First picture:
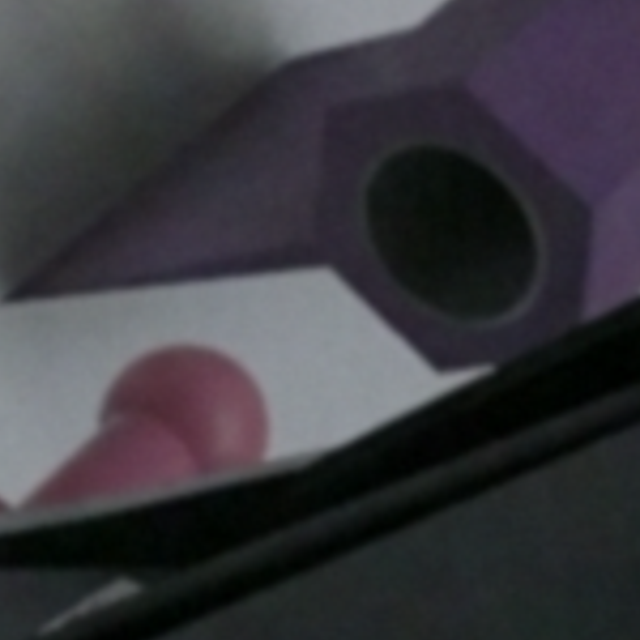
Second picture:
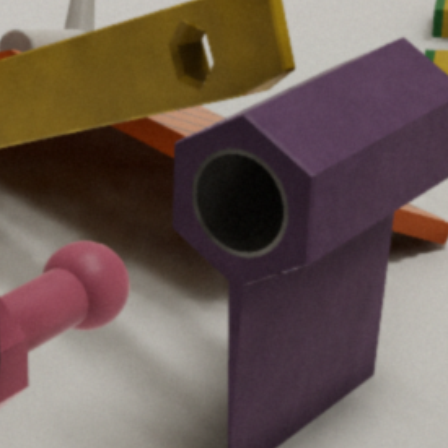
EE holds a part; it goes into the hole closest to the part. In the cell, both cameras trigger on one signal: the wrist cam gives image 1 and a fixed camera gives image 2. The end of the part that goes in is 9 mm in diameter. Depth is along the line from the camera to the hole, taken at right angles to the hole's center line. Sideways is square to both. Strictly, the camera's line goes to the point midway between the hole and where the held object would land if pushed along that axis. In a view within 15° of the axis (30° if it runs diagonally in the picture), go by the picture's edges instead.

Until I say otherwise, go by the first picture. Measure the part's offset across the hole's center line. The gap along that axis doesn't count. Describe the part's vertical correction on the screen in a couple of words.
Move it down
